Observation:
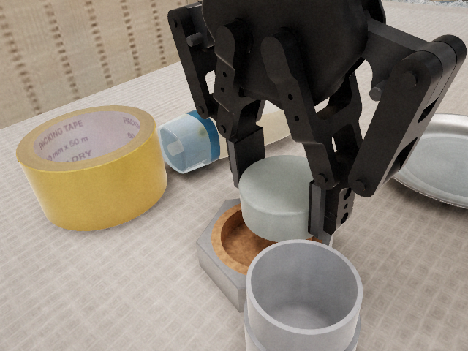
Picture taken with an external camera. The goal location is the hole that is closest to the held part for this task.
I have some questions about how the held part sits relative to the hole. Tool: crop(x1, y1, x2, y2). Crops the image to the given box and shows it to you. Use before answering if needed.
crop(160, 101, 410, 351)
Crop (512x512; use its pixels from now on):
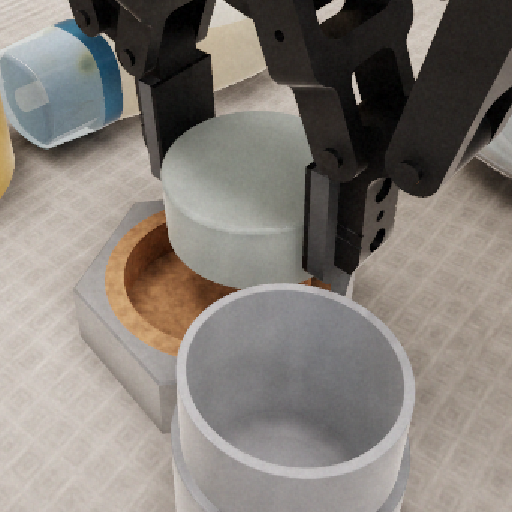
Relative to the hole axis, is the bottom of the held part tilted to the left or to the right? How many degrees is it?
2° right
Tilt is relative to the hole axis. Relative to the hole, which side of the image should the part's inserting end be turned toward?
Left
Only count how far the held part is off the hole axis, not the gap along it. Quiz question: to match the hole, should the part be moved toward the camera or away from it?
Toward it
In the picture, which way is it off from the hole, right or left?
right
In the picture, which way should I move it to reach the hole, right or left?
left
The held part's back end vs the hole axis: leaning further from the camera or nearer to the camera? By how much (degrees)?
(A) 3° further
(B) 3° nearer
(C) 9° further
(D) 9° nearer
B
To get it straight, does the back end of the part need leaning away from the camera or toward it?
Away from the camera
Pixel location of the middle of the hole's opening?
(216, 271)
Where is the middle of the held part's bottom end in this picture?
(256, 222)
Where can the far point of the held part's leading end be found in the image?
(254, 165)
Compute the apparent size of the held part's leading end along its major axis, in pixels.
180
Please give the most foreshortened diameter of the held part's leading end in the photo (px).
125
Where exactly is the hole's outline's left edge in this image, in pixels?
(124, 269)
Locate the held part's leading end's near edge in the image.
(257, 291)
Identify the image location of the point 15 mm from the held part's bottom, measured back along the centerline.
(255, 183)
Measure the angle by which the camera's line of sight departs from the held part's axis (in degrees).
46
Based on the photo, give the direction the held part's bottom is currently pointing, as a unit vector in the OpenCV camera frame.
[0.11, 0.78, 0.62]
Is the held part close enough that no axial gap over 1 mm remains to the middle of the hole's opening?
No
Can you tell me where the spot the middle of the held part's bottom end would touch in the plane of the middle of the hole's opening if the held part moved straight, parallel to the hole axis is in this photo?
(255, 243)
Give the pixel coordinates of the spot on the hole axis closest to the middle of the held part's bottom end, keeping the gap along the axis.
(215, 250)
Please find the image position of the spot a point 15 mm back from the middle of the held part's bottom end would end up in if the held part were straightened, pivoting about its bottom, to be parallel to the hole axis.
(257, 181)
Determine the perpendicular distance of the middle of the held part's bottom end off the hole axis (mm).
16.5
